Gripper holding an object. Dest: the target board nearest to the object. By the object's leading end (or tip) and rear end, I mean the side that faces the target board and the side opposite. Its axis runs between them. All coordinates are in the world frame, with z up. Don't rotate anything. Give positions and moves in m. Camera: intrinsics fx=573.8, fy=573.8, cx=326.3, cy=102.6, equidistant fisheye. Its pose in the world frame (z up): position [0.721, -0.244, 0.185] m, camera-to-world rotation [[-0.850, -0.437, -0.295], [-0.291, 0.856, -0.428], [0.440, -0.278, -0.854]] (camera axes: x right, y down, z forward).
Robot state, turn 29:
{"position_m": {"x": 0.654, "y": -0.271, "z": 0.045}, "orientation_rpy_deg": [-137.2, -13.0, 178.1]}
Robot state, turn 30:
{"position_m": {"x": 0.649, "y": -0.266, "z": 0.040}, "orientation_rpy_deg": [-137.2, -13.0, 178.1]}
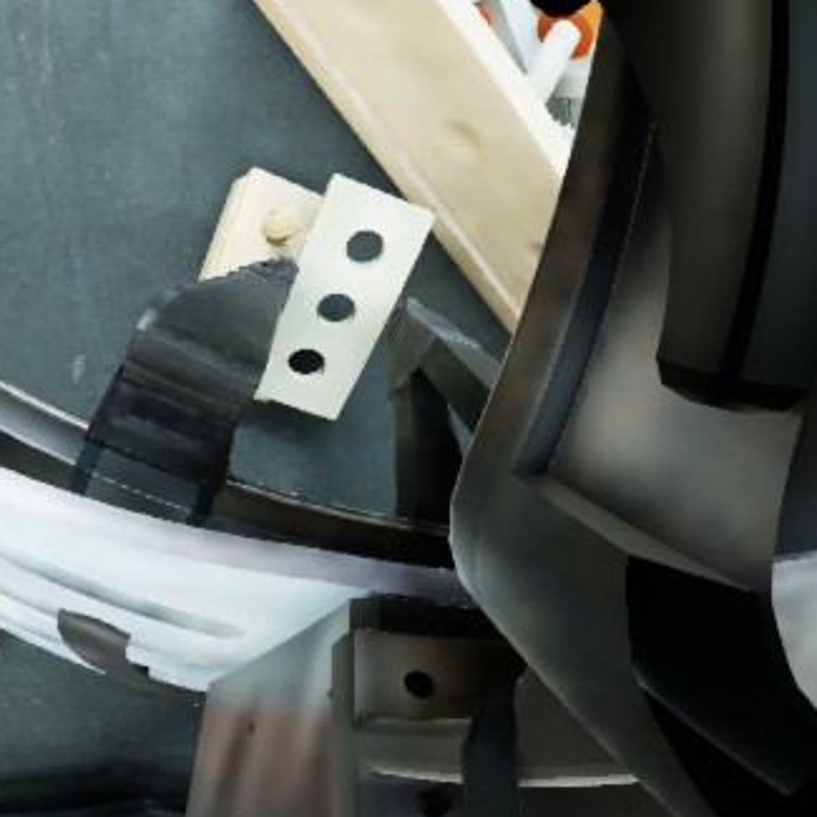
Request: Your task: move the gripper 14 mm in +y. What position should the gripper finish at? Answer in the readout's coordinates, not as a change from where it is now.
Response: {"x": 0.649, "y": -0.252, "z": 0.040}

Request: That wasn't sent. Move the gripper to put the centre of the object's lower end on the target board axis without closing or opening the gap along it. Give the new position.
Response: {"x": 0.665, "y": -0.266, "z": 0.040}

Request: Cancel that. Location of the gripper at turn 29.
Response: {"x": 0.654, "y": -0.271, "z": 0.045}
